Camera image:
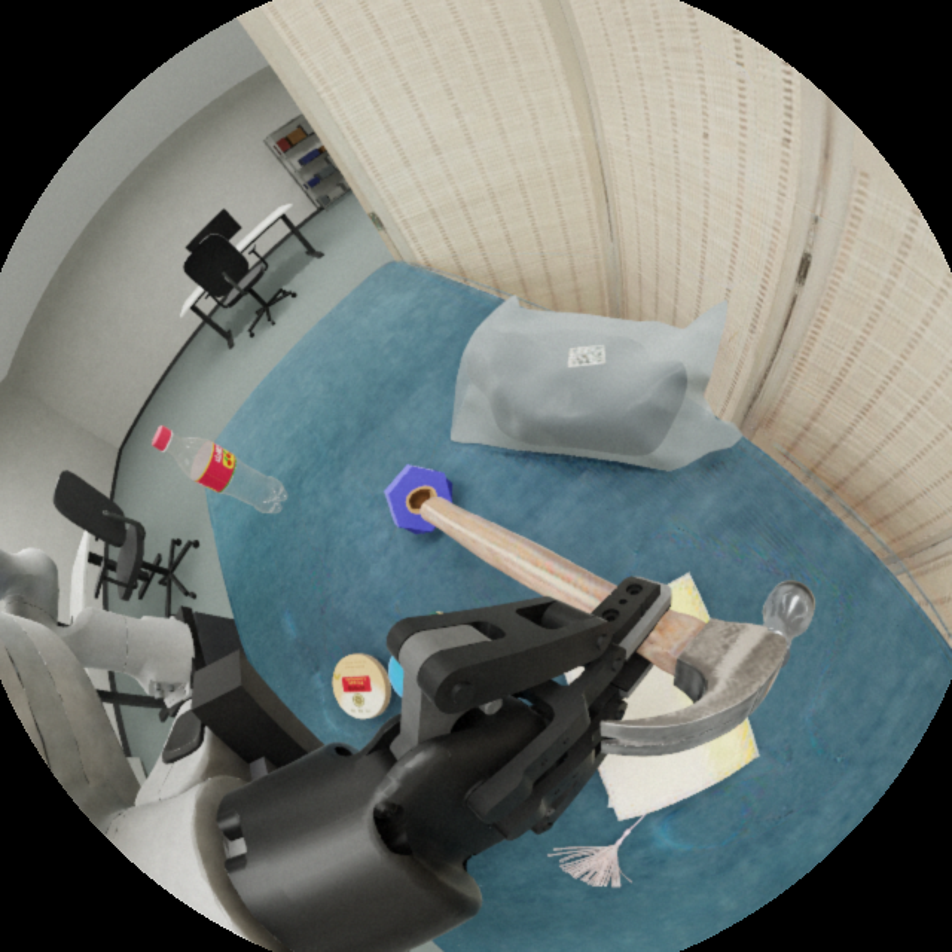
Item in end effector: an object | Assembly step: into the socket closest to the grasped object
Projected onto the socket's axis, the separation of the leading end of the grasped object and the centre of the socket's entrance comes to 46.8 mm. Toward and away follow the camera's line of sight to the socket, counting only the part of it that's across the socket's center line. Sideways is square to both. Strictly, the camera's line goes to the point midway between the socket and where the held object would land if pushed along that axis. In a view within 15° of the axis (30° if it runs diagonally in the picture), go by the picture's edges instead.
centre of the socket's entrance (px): (421, 499)
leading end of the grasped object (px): (432, 508)
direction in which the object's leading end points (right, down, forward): [-0.47, -0.14, 0.87]
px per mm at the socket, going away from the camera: 0.9
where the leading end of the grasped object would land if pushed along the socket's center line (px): (416, 499)
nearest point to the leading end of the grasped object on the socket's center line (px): (439, 509)
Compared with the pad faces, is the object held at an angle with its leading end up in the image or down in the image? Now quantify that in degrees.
0.3° down
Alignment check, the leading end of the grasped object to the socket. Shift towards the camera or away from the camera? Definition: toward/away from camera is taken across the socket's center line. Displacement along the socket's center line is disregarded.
away
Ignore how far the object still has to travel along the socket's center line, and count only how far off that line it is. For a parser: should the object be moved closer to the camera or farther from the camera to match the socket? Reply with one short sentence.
It should be moved farther from the camera.
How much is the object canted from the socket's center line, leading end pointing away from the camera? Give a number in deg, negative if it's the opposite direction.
0.1
